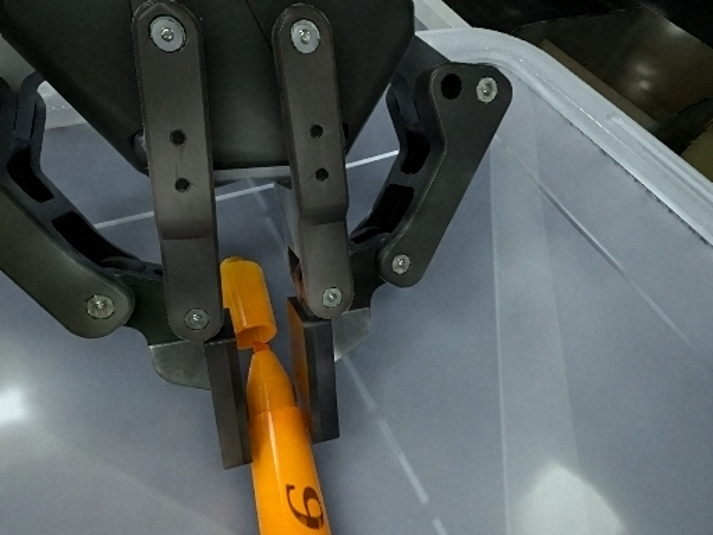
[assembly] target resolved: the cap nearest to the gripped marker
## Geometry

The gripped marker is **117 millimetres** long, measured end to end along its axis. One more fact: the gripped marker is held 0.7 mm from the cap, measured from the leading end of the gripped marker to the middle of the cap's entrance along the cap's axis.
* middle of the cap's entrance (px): [252, 336]
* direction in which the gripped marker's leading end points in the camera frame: [-0.29, -0.78, 0.55]
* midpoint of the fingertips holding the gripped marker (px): [277, 431]

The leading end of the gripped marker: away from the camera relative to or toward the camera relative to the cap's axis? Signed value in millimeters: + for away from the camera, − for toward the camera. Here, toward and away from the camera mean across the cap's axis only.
3.0

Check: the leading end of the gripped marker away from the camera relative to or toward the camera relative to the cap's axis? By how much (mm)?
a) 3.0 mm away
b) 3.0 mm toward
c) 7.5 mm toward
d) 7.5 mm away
a
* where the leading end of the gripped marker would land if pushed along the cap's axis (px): [257, 339]
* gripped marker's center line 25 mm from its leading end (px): [271, 414]
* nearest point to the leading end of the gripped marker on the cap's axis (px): [253, 338]

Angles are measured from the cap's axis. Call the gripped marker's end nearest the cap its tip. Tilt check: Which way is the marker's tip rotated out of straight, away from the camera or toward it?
The tip is rotated 2.1° away from the camera.

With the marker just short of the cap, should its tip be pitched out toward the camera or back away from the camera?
Out toward the camera

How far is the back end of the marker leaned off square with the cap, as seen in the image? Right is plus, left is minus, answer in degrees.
-4.8°

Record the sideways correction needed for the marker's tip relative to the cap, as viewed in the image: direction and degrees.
Left, 4.8°
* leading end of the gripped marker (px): [258, 341]
